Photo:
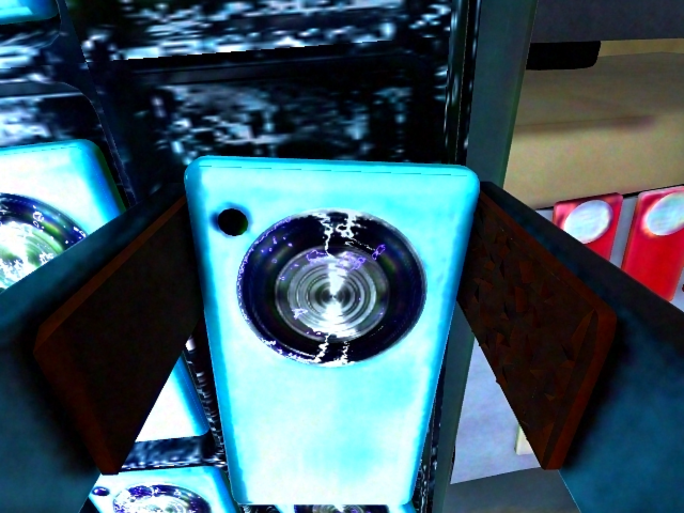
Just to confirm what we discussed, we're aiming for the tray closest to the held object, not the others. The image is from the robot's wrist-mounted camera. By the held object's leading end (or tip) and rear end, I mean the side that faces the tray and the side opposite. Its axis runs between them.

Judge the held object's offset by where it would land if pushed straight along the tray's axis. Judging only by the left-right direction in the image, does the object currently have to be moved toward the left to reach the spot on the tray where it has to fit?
Yes
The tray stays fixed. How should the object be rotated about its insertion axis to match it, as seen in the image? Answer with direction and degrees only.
counterclockwise 6 degrees
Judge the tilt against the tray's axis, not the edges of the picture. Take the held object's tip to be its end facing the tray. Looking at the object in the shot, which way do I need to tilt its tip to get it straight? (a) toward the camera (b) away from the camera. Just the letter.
a
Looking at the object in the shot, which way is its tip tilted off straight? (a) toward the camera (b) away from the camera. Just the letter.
b
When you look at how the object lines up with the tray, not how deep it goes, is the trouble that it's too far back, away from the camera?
Yes
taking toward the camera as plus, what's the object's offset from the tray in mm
-6 mm
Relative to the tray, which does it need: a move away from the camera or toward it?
toward
